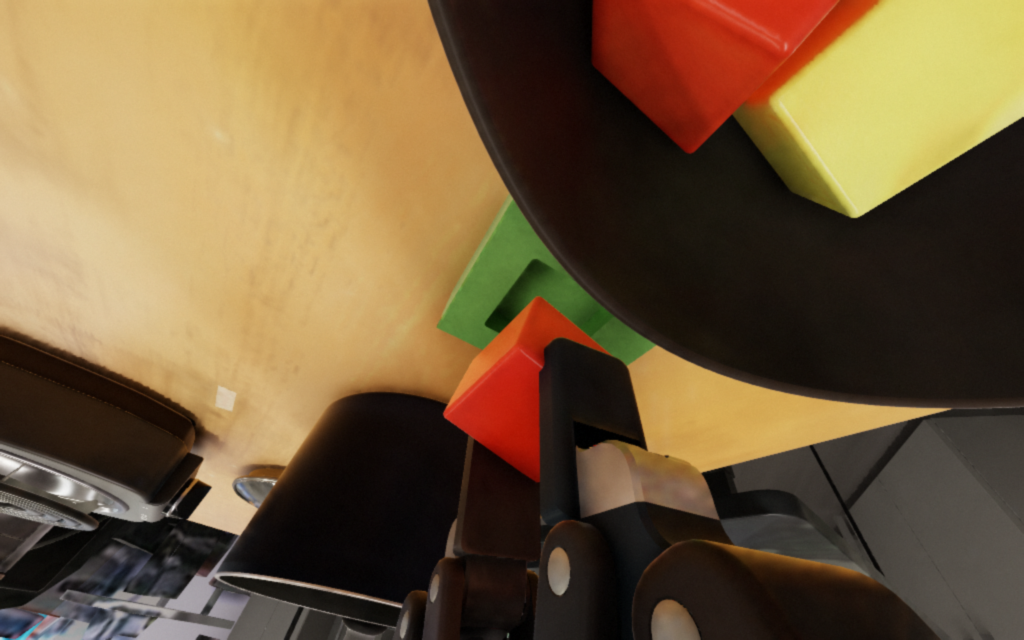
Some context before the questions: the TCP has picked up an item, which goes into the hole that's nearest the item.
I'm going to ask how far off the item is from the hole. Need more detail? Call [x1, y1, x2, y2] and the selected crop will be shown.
[430, 190, 740, 500]
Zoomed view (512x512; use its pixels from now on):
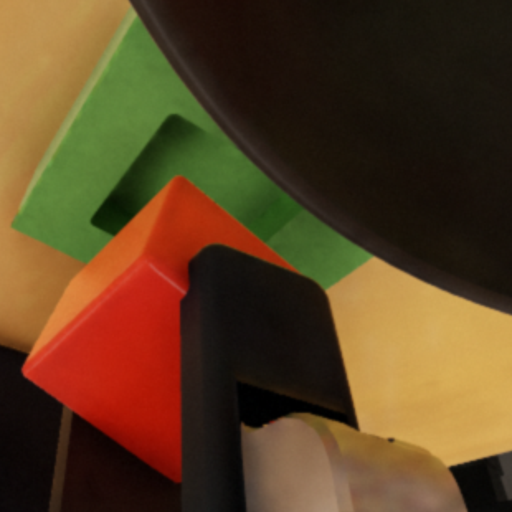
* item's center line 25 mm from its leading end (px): (163, 387)
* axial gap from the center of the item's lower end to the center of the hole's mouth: 22 mm
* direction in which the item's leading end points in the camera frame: [0.25, -0.51, 0.82]
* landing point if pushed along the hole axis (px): (196, 210)
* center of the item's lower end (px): (189, 287)

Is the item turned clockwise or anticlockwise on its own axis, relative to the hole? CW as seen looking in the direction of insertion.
clockwise

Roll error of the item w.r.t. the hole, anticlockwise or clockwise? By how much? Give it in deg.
clockwise, 5.5°

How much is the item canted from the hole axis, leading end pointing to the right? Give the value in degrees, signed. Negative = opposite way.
6.3

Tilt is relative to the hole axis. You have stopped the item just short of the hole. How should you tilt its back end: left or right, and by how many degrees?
Right, 6.3°

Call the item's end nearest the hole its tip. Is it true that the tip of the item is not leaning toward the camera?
Yes

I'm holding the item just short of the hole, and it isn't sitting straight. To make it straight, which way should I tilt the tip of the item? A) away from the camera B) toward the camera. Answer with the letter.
B

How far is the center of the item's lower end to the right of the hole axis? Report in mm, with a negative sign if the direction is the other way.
0
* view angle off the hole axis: 41.8°

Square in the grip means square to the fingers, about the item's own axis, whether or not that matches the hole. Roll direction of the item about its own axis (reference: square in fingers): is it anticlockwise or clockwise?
clockwise
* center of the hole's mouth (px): (195, 210)

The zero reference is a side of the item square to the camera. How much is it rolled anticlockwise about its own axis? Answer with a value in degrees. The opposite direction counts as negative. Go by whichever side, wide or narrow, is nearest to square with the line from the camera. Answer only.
-28.9

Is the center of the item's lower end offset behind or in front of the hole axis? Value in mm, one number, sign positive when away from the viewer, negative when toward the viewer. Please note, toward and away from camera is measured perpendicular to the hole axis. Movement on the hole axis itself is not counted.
0
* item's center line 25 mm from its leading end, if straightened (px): (179, 407)
